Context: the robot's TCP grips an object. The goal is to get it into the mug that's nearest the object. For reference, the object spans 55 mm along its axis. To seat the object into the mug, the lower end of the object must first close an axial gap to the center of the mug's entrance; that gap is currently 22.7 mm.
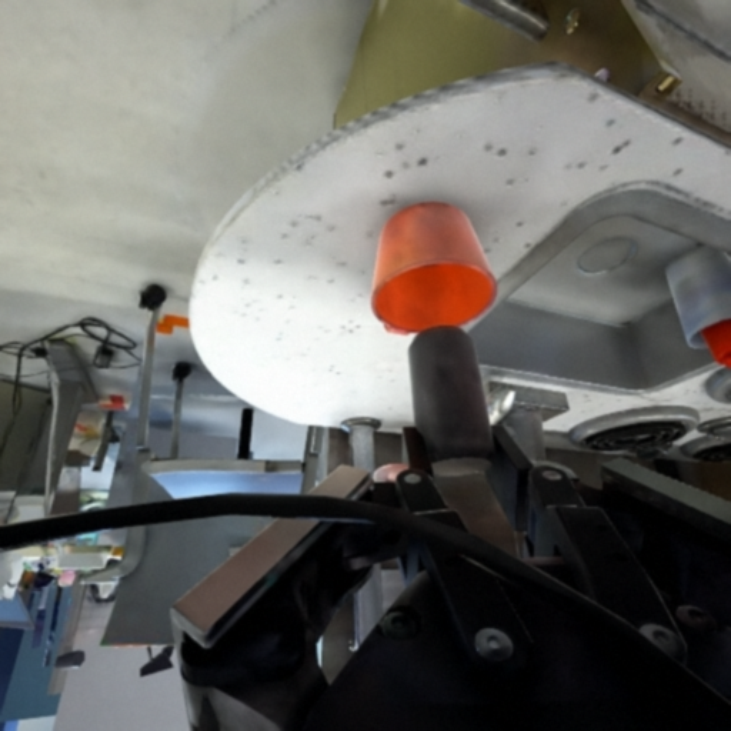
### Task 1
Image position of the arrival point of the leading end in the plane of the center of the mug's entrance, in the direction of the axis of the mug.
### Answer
(434, 297)
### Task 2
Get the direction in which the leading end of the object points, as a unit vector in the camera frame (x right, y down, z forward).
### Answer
[-0.03, -0.87, 0.50]
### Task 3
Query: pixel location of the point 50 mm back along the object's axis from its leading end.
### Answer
(456, 455)
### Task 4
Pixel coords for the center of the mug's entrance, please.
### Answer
(433, 302)
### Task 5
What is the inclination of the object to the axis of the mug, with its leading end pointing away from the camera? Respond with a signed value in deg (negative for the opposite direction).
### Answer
3
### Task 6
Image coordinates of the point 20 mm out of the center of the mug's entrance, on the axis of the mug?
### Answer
(437, 340)
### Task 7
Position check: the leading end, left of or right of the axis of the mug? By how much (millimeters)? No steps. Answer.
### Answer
right, 1 mm
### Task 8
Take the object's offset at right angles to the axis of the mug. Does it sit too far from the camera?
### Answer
No.
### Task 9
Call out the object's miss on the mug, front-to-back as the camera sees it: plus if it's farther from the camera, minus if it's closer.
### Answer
-3 mm
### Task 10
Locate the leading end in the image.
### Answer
(439, 341)
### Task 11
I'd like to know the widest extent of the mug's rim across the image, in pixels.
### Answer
118 px
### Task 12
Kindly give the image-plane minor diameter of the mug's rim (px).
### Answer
66 px
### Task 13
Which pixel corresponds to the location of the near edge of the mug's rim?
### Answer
(428, 265)
